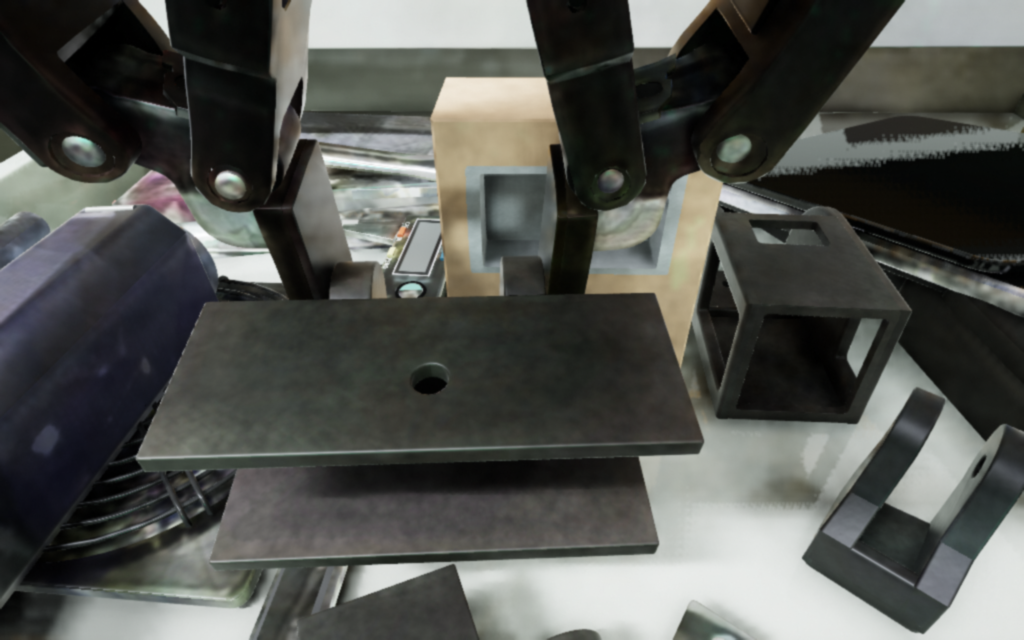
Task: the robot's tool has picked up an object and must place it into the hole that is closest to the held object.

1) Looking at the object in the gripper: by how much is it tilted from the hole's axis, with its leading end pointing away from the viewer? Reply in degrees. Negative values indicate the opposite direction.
-3.7
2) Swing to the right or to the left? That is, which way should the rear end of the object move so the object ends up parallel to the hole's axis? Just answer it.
Left
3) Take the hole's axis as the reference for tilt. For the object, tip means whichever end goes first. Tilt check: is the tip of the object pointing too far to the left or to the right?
left
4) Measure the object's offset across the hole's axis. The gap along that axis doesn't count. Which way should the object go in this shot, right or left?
It should go right.
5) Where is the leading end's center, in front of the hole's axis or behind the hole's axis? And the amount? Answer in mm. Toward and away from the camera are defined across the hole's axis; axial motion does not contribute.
Behind, 6 mm
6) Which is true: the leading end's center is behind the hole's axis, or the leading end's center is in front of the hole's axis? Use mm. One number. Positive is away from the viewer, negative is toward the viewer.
6
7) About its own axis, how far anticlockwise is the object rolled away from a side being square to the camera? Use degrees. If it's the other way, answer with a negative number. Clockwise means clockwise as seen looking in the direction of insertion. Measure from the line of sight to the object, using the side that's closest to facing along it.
5.8
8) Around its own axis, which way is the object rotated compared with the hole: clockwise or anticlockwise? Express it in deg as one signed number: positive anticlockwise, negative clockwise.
-1.4
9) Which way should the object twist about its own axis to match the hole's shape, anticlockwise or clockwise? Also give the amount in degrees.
Anticlockwise, 1.4°
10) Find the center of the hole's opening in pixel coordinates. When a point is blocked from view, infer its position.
(572, 223)
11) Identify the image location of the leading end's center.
(442, 277)
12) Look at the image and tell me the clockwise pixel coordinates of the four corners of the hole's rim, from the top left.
(478, 172), (673, 174), (657, 269), (482, 266)
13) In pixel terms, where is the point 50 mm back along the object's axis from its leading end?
(432, 473)
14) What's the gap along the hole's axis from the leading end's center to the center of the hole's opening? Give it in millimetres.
18 mm
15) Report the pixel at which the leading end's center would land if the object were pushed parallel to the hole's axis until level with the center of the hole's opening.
(452, 234)
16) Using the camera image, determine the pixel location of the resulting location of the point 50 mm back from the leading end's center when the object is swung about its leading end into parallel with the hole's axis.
(402, 460)
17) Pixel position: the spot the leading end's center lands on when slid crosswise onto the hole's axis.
(576, 265)
